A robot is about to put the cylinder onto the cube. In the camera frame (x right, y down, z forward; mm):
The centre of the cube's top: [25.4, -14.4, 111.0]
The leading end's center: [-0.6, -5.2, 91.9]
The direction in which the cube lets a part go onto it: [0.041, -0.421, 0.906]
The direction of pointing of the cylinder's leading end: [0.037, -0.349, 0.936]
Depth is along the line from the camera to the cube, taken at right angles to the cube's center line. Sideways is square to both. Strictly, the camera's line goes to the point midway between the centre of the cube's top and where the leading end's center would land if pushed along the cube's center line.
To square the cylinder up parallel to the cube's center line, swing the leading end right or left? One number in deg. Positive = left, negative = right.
-1
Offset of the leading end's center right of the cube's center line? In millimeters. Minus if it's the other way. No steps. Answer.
-24
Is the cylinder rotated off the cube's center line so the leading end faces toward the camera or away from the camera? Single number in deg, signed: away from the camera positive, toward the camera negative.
4
